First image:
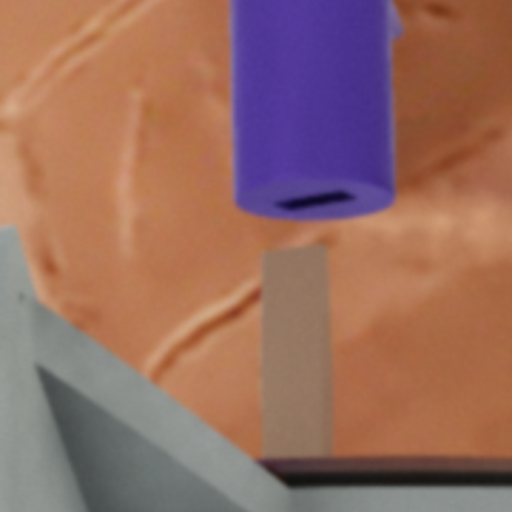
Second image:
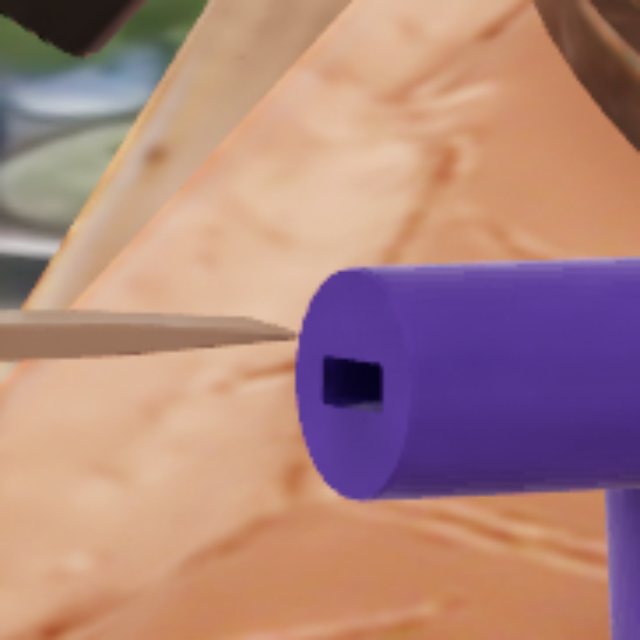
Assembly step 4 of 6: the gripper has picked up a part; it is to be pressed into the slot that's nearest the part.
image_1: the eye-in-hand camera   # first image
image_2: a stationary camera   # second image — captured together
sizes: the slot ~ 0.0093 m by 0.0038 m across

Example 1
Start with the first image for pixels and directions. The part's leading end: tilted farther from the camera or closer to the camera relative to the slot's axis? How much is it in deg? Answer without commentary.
1° farther
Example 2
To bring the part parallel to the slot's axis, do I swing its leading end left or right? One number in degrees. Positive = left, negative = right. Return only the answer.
0
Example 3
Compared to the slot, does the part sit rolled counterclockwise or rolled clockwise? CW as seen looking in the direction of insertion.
Clockwise
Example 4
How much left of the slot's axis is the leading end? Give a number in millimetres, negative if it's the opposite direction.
2.4
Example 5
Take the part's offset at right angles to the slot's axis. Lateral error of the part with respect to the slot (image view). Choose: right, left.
Left
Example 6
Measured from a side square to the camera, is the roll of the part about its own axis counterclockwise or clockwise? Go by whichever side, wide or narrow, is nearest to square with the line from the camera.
Counterclockwise
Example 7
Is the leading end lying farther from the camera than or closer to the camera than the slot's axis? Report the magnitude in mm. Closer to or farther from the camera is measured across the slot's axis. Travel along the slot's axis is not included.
3.9 mm closer
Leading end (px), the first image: (294, 248)
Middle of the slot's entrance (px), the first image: (314, 200)
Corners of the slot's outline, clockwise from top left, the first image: (270, 203), (341, 190), (359, 198), (289, 210)
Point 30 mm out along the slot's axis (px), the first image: (320, 442)
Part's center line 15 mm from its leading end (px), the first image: (296, 371)
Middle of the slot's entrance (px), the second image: (352, 384)
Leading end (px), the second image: (272, 328)
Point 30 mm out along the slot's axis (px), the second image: (6, 398)
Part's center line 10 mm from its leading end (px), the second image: (157, 331)
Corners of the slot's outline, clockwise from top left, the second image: (322, 355), (382, 364), (382, 413), (322, 404)
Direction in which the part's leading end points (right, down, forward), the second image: [0.87, -0.01, 0.50]
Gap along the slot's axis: 7.1 mm
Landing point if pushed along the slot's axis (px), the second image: (352, 325)
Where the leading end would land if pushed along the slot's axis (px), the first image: (292, 191)
